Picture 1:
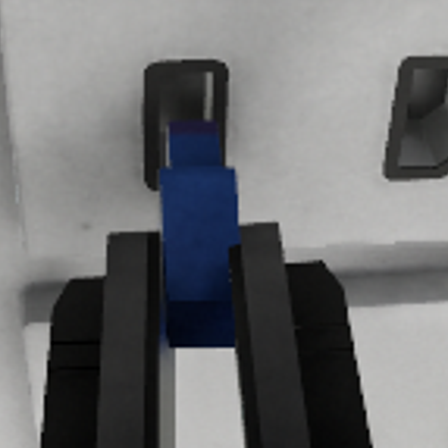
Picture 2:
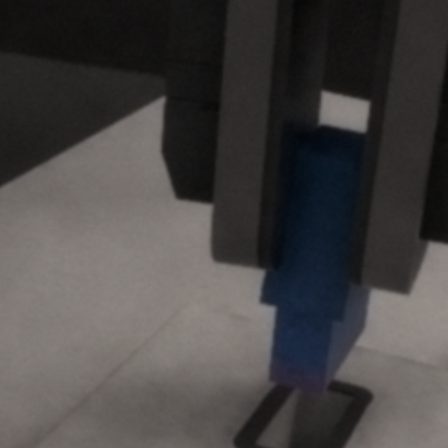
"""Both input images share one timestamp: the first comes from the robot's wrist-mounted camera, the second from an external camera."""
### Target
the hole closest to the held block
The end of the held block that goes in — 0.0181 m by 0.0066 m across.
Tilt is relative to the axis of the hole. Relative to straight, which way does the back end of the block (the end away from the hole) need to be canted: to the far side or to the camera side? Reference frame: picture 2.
Far side
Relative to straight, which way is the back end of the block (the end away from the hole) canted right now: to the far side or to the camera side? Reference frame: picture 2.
Camera side
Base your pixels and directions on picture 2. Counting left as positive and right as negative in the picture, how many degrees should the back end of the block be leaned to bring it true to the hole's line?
-2°
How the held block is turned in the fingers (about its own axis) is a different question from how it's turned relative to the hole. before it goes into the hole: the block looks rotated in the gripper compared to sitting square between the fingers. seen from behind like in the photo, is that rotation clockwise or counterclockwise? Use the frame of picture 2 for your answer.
clockwise
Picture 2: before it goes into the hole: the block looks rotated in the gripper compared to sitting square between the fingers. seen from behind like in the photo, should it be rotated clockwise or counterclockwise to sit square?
counterclockwise
